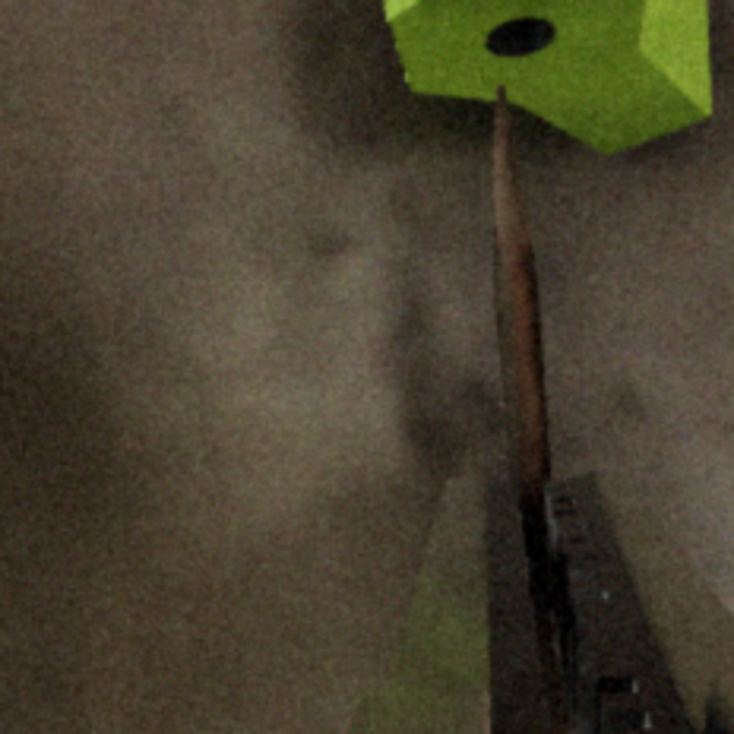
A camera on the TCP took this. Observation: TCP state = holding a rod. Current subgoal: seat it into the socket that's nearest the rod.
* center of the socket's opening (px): (520, 37)
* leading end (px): (500, 88)
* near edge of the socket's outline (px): (519, 20)
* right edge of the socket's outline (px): (551, 32)
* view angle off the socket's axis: 64°
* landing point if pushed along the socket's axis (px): (495, 29)
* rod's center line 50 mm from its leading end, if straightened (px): (546, 636)
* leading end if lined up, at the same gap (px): (524, 94)

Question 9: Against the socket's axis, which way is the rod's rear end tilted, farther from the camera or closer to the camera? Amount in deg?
closer, 1°

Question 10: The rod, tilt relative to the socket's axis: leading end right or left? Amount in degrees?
right, 1°

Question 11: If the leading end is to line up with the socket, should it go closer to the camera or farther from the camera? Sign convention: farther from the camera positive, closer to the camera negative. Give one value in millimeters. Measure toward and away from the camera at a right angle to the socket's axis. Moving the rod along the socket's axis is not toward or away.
2.0

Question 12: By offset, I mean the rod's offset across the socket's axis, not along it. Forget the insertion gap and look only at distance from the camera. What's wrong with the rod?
Too close to the camera.
